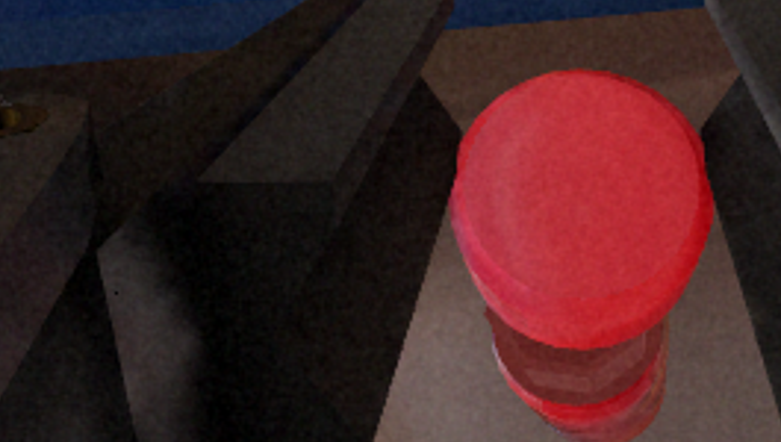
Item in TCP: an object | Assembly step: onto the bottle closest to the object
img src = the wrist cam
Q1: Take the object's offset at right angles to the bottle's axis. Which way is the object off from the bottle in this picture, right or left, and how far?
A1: Right, 3 mm
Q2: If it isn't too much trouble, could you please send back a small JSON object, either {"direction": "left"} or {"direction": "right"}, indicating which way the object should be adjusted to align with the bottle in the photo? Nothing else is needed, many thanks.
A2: {"direction": "left"}
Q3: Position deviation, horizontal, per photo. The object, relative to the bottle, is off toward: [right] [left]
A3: Right
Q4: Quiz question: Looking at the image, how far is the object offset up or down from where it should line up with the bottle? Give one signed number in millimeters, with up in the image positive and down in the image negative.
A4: +4 mm
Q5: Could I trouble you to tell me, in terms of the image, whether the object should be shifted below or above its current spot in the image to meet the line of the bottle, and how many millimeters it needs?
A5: Below, 4 mm
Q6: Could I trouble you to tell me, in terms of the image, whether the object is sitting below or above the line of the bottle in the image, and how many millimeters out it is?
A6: Above, 4 mm
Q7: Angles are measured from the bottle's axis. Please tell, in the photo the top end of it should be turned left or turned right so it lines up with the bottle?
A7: left
